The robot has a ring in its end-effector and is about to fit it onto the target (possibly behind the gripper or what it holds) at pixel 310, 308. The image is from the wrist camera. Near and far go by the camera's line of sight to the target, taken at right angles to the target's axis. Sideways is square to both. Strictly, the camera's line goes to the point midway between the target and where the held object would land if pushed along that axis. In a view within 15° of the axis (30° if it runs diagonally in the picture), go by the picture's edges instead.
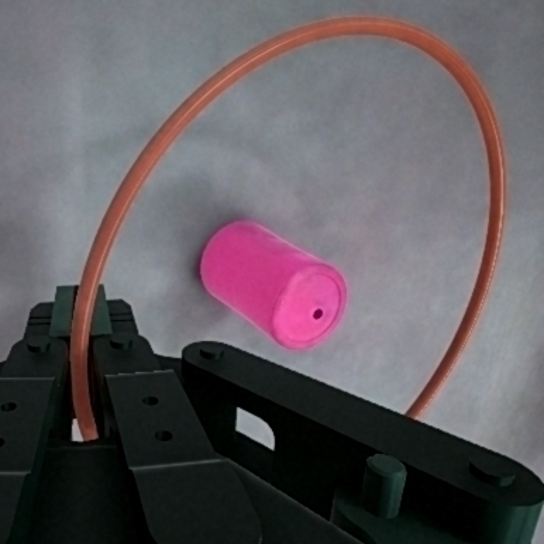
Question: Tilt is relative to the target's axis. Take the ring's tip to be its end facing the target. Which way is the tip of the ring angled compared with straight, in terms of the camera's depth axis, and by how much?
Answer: Toward the camera, 5°

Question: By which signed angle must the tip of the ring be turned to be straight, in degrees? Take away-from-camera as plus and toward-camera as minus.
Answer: +5°

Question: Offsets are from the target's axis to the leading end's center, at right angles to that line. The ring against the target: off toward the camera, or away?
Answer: toward the camera
